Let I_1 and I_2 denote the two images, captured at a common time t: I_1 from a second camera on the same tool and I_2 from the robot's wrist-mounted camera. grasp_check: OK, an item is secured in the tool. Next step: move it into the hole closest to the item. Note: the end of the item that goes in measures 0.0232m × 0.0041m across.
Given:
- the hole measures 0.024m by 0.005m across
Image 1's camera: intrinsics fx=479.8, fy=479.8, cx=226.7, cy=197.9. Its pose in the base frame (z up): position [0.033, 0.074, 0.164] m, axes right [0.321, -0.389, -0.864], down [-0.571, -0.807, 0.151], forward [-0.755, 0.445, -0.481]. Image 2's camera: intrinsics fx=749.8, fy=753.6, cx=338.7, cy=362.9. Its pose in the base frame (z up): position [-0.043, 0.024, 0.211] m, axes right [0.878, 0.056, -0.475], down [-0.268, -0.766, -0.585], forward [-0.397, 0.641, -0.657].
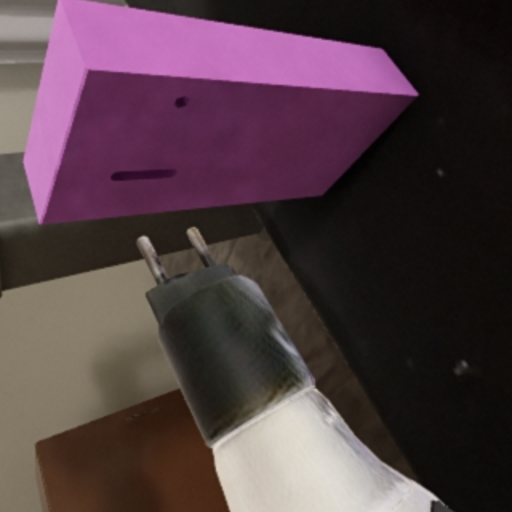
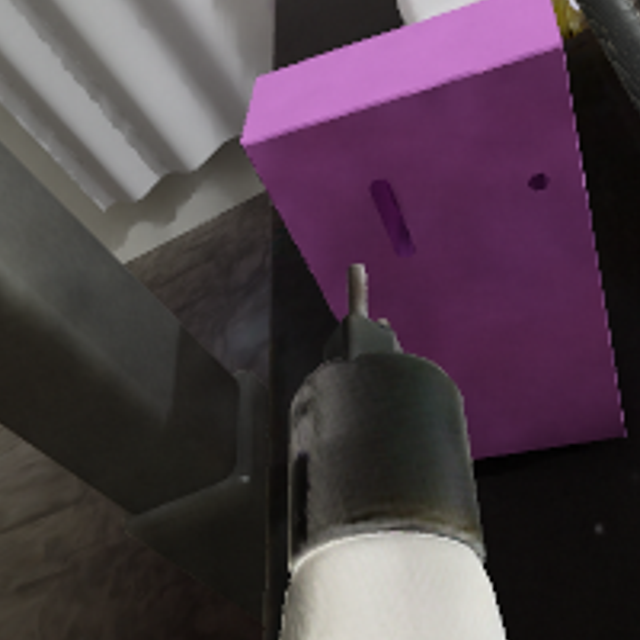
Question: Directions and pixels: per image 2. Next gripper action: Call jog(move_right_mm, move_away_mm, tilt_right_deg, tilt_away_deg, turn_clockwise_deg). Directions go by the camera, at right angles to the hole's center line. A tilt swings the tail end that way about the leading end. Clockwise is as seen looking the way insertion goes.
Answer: jog(4.9, -5.3, -5, -2, -2)

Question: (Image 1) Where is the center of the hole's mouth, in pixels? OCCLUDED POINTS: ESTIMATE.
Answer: [145, 174]

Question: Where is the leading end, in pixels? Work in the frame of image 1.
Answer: [167, 233]

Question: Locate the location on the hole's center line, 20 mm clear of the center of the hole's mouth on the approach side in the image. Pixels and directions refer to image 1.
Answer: [164, 224]

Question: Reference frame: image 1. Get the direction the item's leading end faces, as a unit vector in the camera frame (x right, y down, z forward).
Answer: [-0.47, -0.76, 0.45]

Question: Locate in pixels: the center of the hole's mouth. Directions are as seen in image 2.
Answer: [393, 220]

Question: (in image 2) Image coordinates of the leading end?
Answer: [369, 296]

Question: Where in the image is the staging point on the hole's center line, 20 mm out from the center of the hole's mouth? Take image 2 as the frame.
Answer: [392, 280]

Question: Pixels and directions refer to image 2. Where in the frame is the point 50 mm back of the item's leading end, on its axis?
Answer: [383, 501]

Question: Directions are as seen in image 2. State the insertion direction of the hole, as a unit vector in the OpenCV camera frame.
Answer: [0.06, -0.77, 0.64]

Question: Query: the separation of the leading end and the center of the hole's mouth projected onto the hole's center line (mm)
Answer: 20 mm

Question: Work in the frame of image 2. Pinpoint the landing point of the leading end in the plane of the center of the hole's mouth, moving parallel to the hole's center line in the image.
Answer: [371, 237]

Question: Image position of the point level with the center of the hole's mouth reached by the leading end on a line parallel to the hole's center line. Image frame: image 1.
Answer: [148, 185]

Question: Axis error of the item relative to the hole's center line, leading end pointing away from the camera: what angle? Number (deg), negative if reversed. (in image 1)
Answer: 1.3

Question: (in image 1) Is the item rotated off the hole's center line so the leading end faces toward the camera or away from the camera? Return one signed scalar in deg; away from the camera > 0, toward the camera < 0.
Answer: 1.3
